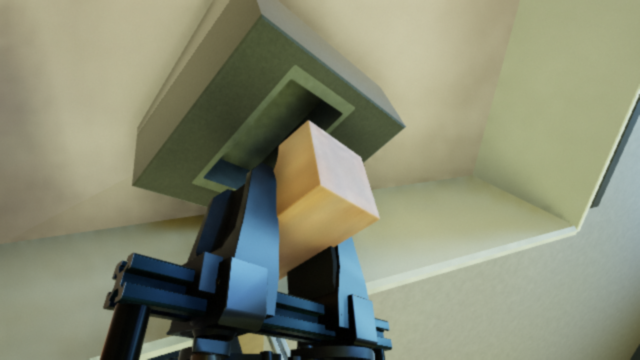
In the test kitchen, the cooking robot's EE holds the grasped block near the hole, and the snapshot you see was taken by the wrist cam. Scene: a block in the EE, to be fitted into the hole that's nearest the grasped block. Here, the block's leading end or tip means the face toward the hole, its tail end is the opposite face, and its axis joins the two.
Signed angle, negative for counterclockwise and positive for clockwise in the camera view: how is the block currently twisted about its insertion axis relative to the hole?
2°
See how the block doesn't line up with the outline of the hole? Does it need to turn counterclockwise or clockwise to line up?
counterclockwise
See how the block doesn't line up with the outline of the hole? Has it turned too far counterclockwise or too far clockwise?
clockwise
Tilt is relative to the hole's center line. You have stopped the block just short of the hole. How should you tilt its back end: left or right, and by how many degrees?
Right, 7°
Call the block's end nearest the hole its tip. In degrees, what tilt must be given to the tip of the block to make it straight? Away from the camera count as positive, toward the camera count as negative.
-2°
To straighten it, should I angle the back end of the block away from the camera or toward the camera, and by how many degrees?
Away from the camera, 2 degrees
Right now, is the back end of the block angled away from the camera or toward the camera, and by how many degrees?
Toward the camera, 2 degrees
